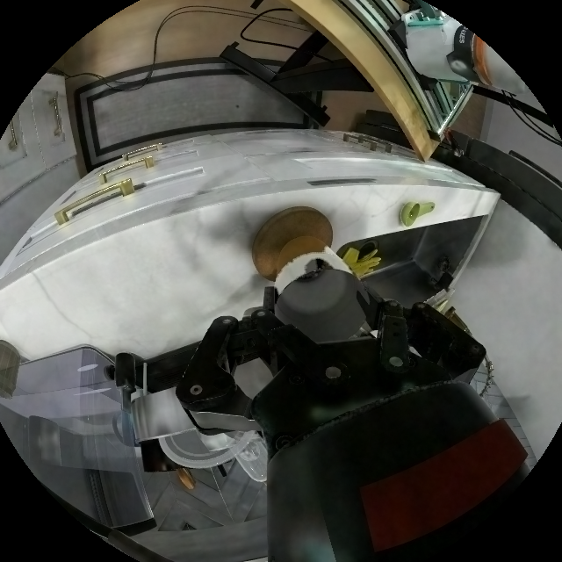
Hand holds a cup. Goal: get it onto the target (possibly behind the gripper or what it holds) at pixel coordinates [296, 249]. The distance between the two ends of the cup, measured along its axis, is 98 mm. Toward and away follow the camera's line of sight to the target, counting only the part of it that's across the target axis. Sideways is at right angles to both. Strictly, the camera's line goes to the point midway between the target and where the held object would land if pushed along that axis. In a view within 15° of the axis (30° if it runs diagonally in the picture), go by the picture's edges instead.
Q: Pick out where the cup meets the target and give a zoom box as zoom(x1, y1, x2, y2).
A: zoom(200, 180, 380, 360)
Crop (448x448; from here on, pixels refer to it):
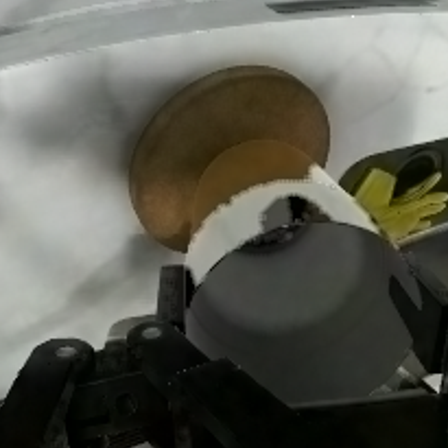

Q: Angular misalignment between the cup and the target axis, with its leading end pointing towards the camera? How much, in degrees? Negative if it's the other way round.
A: -25

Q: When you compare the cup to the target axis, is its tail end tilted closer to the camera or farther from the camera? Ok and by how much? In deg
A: 25° closer

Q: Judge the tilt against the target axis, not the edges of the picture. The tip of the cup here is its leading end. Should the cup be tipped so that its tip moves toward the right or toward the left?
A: Its tip should move toward the left.

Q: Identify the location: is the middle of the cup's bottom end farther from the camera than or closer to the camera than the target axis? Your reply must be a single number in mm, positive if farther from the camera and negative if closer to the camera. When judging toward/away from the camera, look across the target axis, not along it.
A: -0.2
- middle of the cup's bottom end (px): (259, 197)
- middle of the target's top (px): (239, 174)
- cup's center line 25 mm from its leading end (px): (267, 221)
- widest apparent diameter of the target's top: 216 px
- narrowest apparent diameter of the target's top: 156 px
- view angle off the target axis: 45°
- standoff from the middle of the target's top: 18.6 mm
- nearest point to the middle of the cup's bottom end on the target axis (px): (258, 197)
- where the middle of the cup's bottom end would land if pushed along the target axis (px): (240, 173)
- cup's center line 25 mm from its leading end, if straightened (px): (287, 233)
